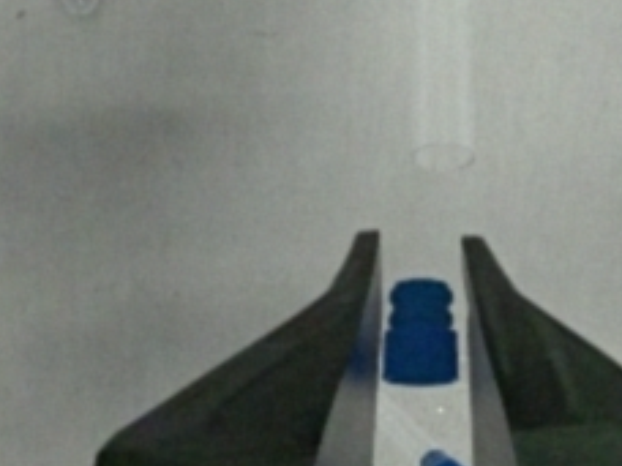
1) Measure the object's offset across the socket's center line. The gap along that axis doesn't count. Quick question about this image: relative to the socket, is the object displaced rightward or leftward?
It's displaced leftward.

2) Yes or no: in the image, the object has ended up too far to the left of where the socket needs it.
Yes

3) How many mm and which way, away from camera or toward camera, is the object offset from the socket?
4.6 mm toward the camera.

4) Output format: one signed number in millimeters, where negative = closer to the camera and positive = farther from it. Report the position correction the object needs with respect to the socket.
4.6

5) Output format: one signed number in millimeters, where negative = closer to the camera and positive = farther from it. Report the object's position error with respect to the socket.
-4.6
